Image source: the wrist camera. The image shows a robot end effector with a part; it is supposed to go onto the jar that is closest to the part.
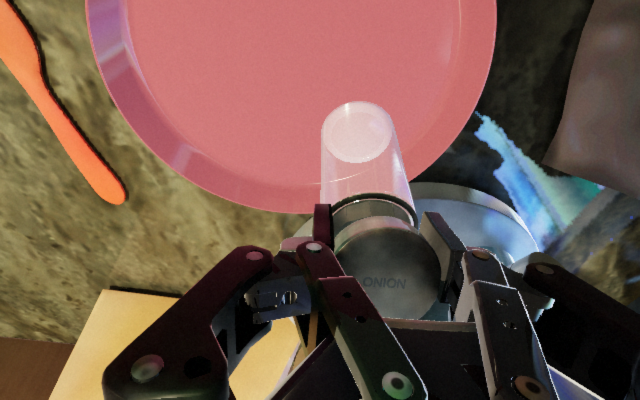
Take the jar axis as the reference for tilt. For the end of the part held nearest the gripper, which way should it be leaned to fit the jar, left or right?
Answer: left
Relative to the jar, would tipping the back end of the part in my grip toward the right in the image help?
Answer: No
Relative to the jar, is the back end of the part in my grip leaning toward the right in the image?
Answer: Yes
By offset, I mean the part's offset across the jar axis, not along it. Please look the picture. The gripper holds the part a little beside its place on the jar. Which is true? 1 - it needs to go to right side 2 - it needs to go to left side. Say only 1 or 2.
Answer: 2
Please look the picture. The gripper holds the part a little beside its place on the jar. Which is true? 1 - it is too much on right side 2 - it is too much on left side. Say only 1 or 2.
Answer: 1
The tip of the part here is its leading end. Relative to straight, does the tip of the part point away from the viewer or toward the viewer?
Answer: away
